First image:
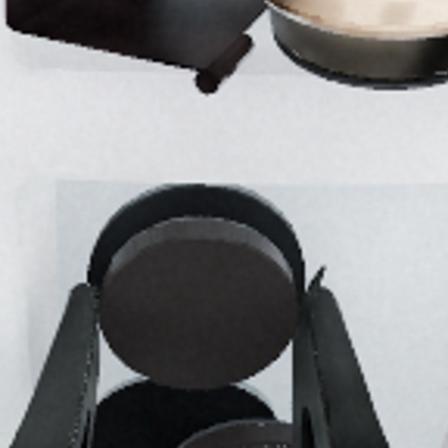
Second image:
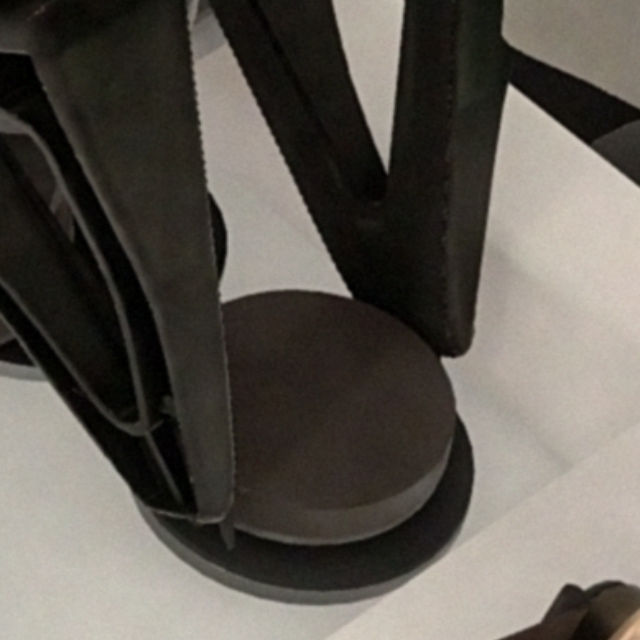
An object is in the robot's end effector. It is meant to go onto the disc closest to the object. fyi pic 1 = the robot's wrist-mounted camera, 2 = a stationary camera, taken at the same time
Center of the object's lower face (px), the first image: (198, 296)
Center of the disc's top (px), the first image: (198, 287)
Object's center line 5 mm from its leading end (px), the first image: (198, 312)
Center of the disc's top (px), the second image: (299, 450)
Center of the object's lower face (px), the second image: (301, 435)
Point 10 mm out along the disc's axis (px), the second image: (308, 393)
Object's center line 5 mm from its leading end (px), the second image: (306, 406)
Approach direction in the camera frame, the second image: [-0.05, 0.65, 0.75]
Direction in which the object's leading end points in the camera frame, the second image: [-0.07, 0.66, 0.75]
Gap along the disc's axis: 2.6 mm
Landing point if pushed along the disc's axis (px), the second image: (299, 450)
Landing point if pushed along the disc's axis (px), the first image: (198, 287)
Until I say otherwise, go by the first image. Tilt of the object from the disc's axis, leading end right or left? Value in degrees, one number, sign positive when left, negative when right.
-0.9
